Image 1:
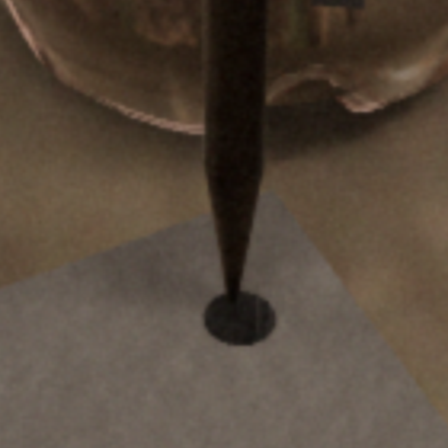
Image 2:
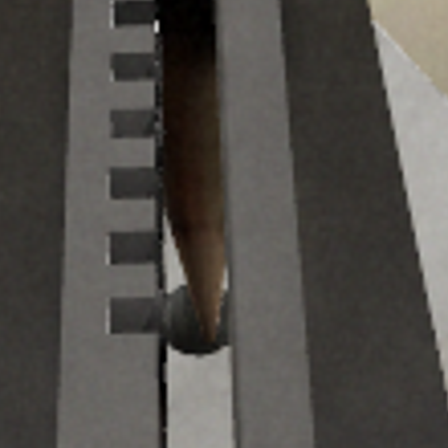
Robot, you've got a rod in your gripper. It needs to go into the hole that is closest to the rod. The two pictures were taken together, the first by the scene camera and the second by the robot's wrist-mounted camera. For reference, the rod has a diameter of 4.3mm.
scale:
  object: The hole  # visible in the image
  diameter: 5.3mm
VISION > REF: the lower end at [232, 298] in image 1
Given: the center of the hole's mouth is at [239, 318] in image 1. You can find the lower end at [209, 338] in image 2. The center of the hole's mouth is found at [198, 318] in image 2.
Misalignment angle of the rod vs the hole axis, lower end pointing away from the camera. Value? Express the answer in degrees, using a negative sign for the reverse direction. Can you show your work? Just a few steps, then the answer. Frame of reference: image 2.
If it were straight, the rod would be seen about 26° from end-on
It's seen about 31° from end-on
Its tail end leans 31 - 26 = 5° away from the camera, so its lower end points toward the camera
Answer: -5
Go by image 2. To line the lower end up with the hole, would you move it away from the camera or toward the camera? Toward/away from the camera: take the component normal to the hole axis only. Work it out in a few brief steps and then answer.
Image 2: lower end at [209, 338], hole at [198, 318]
Image 1: lower end at [232, 298], hole at [239, 318]
Let g be the gap along the axis, d the offset away from image 2's camera, and s the offset to the right in image 2
s ≈ 0.6 mm
In image 2 it looks -1.3 mm out along the axis: 0.44 g + 0.9 d = -1.3
In image 1 it looks 1.4 mm out along the axis: 0.67 g - 0.74 d = 1.4
Solving: g = 0.3 mm, d = -1.6 mm
Answer: Away
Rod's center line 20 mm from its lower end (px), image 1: [234, 124]
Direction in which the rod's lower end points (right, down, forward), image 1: [0.03, 0.70, 0.71]
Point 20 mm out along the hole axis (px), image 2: [179, 165]
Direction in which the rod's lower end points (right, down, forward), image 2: [0.10, 0.65, 0.75]
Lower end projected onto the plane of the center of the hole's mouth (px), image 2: [209, 340]
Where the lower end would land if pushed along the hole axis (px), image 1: [232, 301]
